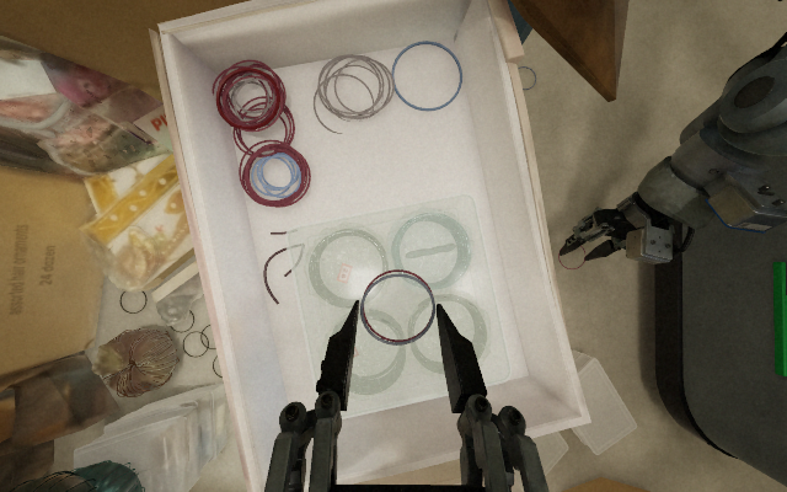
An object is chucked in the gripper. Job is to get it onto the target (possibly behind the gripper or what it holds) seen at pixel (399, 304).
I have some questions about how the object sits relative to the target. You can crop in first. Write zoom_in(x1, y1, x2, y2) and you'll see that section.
zoom_in(190, 32, 650, 492)
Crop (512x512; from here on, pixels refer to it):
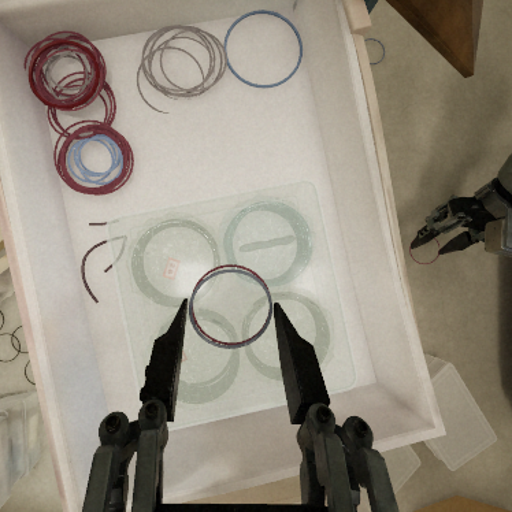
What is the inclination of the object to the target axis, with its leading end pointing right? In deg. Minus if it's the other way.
-1
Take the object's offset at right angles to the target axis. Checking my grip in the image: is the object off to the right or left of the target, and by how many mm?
Left, 2 mm
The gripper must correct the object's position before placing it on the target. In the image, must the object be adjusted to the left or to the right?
To the right
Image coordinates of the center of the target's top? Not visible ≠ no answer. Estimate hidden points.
(232, 303)
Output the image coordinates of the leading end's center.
(230, 309)
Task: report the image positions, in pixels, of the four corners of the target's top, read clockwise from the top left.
(102, 218), (315, 175), (361, 388), (144, 437)
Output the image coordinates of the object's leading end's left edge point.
(189, 309)
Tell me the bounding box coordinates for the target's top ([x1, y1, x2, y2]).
[102, 175, 361, 437]
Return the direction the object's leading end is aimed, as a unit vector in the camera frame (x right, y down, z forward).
[-0.05, -0.15, 0.99]
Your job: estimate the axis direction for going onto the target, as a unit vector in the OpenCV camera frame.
[-0.02, 0.03, 1.00]
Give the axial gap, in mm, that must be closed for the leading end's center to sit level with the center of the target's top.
Hard to tell when looking along the axis: probably 3 to 22 mm. A side view would help.
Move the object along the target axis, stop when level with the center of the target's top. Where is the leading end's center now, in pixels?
(229, 302)
